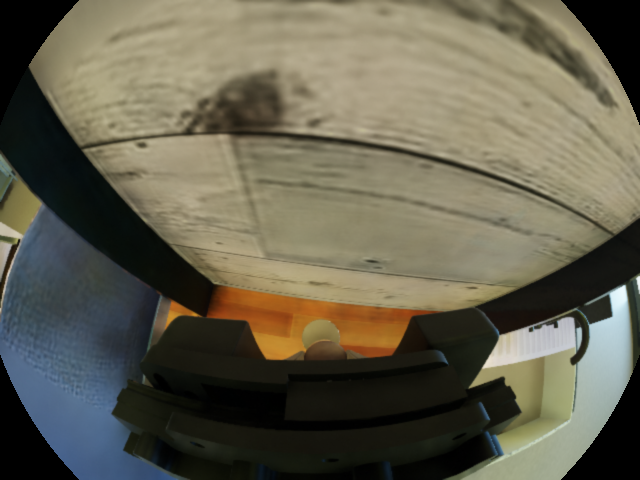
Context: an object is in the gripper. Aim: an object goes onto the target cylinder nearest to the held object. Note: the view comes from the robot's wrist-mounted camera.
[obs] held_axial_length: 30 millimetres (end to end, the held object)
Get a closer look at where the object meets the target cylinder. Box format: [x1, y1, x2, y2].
[280, 310, 420, 450]
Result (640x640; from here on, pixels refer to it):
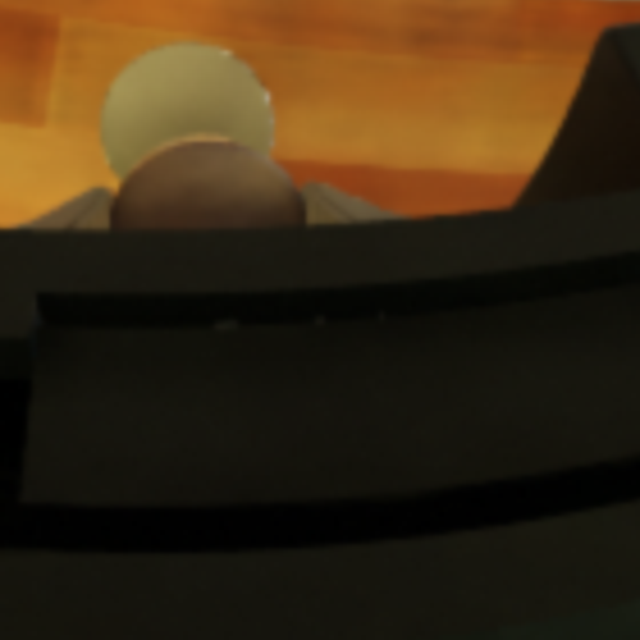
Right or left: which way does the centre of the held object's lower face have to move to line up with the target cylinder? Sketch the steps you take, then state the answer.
Leading end at [201, 219], target cylinder at [187, 126]
Gap along the axis ≈ 1.7 mm
Pushed straight on, it lands at [200, 218]
Its miss has a component of 13.5 px right
Scale that way ≈ 5.98 px/mm
Offset = 13.5 / 5.98 = 2.3 mm
=> left
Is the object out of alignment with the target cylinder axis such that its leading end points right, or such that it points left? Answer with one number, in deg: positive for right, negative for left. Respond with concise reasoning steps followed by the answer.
Leading end at [201, 219]
10 mm back along its center line: [203, 225]
If it were straight, that would be at [206, 222]
The difference has a component of 2.4 px left
At about 6.42 px/mm, that's 2.4 / 6.42 = 0.4 mm
Its tail end leans asin(0.4 / 10) = 2° that way, so its leading end points right
=> +2
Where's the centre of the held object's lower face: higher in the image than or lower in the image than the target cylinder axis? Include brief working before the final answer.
Leading end at [201, 219], target cylinder at [187, 126]
Gap along the axis ≈ 1.7 mm
Pushed straight on, it lands at [200, 218]
Its miss has a component of 92.2 px down in the image
Scale that way ≈ 5.78 px/mm
Offset = 92.2 / 5.78 = 16.0 mm
=> lower
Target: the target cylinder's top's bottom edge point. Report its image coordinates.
[187, 212]
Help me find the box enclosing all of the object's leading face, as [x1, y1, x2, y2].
[114, 135, 288, 301]
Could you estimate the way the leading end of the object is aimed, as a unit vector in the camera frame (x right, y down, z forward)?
[-0.02, 0.39, 0.92]
